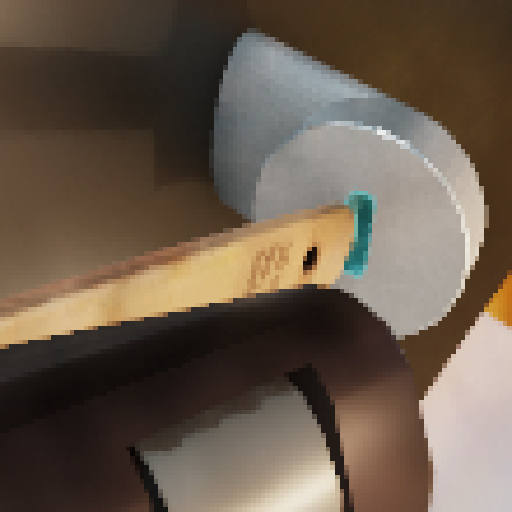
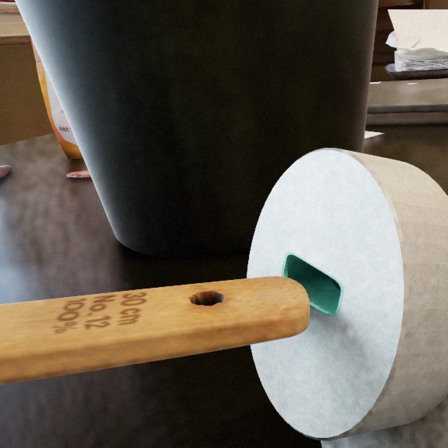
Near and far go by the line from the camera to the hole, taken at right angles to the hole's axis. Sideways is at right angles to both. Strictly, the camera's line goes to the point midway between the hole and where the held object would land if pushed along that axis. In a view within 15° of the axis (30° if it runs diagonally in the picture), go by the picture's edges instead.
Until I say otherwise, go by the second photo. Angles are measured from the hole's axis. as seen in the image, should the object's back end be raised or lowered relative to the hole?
it should be raised.
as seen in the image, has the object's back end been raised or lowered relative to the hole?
it's been lowered.
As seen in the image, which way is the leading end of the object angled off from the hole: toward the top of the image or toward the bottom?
top
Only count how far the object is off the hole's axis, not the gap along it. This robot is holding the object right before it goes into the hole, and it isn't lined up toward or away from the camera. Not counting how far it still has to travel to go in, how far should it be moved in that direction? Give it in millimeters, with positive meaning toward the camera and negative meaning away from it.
-0.9 mm
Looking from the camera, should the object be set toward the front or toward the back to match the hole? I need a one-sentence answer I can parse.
It should be set toward the back.
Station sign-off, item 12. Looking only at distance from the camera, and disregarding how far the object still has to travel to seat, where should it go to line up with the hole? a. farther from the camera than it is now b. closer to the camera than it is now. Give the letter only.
a
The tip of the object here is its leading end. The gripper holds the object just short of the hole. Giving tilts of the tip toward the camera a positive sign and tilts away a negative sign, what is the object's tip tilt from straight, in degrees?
+18°
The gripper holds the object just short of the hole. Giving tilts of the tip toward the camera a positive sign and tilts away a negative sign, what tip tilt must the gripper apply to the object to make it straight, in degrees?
-18°
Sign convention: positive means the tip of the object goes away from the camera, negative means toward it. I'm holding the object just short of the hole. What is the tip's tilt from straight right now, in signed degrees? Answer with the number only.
-18
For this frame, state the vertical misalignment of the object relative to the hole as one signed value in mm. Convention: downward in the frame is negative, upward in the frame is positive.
-3.8 mm
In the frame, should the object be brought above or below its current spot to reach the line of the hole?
Above
